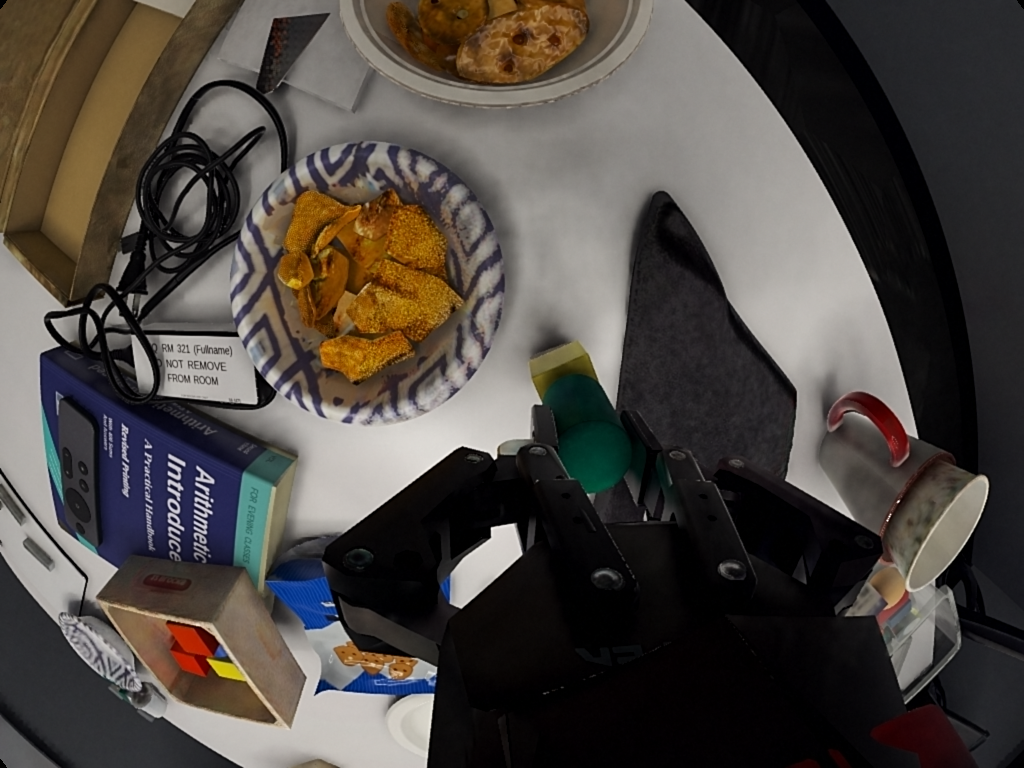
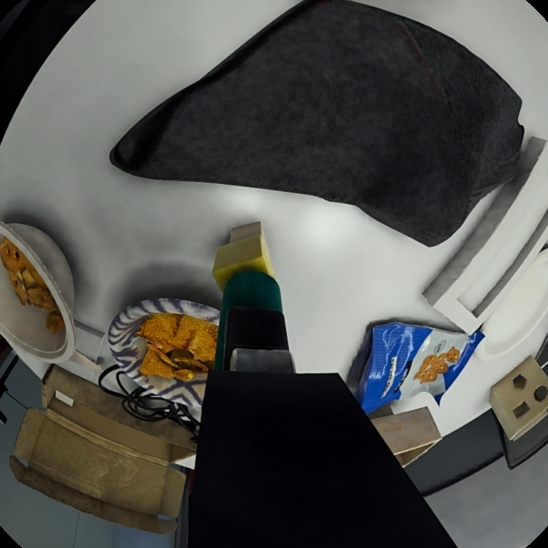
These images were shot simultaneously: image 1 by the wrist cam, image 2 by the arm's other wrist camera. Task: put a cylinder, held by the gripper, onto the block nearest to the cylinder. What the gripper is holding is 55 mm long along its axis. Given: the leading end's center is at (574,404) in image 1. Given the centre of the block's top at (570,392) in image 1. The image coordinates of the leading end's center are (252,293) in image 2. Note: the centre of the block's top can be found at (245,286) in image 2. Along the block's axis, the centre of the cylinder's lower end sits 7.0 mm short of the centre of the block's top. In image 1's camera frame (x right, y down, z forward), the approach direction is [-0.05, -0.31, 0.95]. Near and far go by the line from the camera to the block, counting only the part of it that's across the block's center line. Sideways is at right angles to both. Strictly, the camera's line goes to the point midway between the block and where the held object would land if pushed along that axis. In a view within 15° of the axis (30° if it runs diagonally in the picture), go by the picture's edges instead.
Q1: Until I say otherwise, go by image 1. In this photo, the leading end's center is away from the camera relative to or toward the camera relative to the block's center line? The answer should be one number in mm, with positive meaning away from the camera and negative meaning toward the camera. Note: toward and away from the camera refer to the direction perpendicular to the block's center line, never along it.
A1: 3
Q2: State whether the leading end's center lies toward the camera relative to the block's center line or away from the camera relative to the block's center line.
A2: Away
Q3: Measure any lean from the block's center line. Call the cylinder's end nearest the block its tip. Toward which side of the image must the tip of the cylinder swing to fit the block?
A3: Left
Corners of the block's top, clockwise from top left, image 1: (530,376), (588,353), (608,406), (552,429)
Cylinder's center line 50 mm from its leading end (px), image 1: (590,454)
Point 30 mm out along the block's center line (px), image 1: (583,415)
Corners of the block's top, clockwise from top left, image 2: (211,271), (263,256), (278,299), (230,311)
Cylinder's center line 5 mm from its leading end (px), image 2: (252,299)
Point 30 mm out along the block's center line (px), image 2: (244,323)
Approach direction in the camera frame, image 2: [-0.07, -0.53, 0.84]
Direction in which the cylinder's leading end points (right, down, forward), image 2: [-0.08, -0.59, 0.81]
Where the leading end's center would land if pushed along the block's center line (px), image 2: (252,285)
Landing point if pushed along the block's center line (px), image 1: (571,398)
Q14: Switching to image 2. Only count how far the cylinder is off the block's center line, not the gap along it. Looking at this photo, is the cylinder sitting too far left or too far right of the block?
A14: It's sitting too far right.
